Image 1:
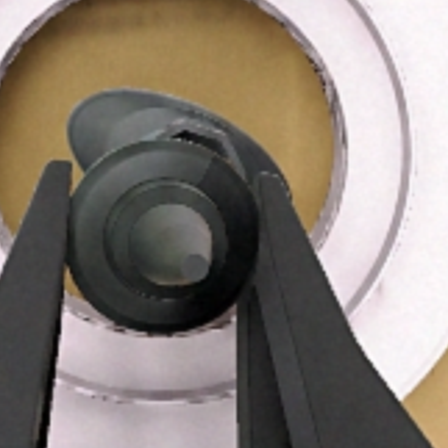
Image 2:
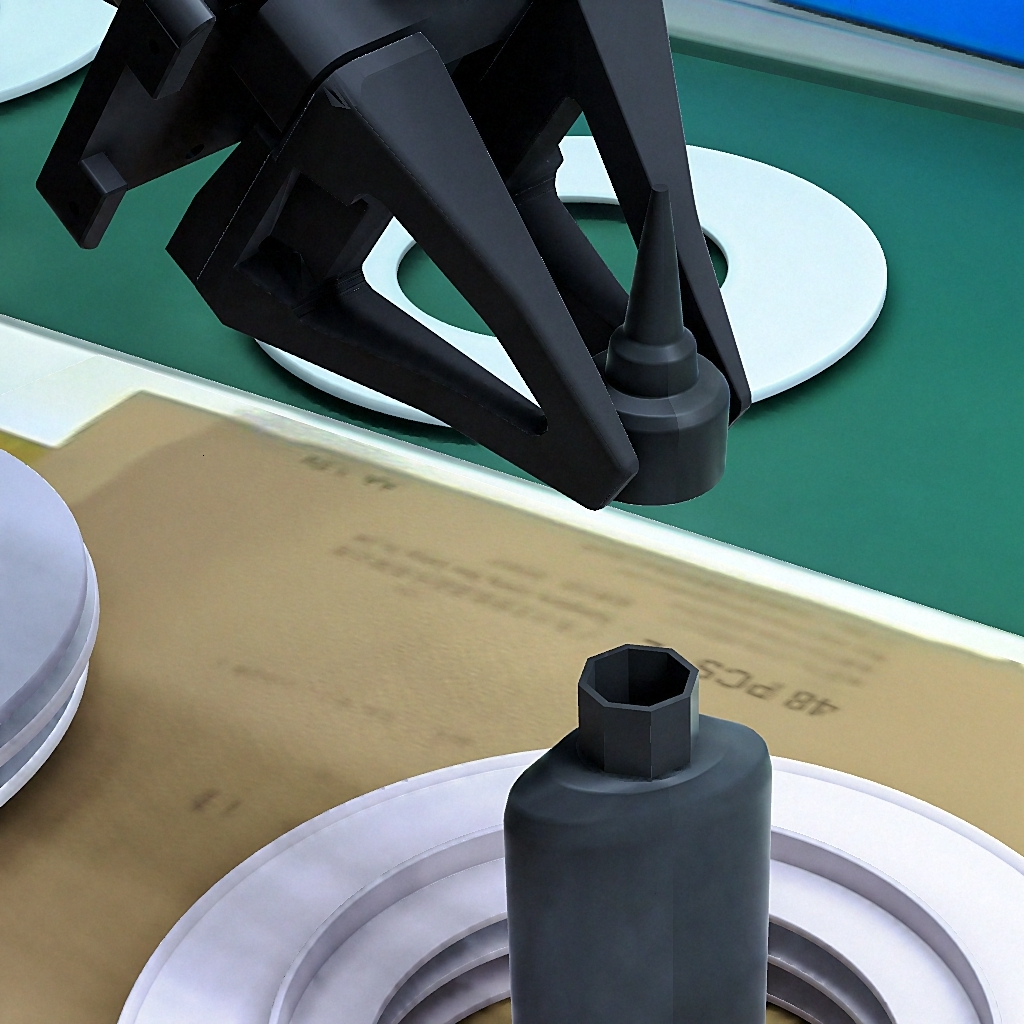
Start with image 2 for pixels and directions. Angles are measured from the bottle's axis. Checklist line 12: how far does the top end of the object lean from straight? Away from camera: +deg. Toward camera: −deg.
-4°
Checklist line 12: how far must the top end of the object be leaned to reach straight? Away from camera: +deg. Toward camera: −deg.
4°
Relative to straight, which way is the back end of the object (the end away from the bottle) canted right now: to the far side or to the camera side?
Camera side
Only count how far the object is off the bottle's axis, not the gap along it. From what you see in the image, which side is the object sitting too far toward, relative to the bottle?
The right
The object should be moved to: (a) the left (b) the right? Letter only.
a
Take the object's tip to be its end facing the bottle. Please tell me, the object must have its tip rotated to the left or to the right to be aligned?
To the right.
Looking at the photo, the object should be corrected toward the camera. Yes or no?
Yes
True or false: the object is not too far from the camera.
False
